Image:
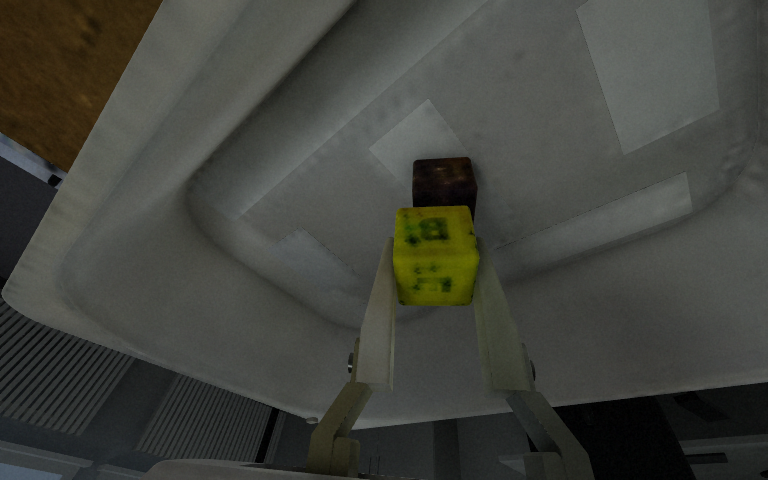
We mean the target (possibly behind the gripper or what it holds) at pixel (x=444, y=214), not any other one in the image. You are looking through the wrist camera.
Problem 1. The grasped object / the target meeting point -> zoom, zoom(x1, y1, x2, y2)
zoom(350, 130, 530, 310)
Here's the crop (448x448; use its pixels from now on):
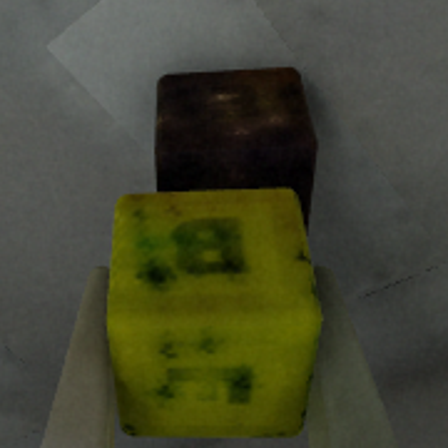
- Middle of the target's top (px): (234, 209)
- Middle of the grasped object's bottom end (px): (204, 251)
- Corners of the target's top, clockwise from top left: (157, 150), (317, 143), (303, 263), (162, 266)
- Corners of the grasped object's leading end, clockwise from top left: (116, 189), (296, 182), (282, 305), (127, 308)
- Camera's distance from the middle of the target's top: 18.3 cm
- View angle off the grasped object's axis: 43.3°
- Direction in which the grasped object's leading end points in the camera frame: [0.08, -0.71, 0.70]
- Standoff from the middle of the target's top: 19.4 mm
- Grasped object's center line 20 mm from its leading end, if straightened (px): (207, 317)
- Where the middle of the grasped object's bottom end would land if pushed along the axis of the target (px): (202, 197)
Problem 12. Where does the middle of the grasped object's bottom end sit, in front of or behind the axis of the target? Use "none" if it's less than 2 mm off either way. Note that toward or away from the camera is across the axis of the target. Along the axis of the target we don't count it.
In front
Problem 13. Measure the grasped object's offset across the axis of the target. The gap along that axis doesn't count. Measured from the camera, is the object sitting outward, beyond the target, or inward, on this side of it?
Inward
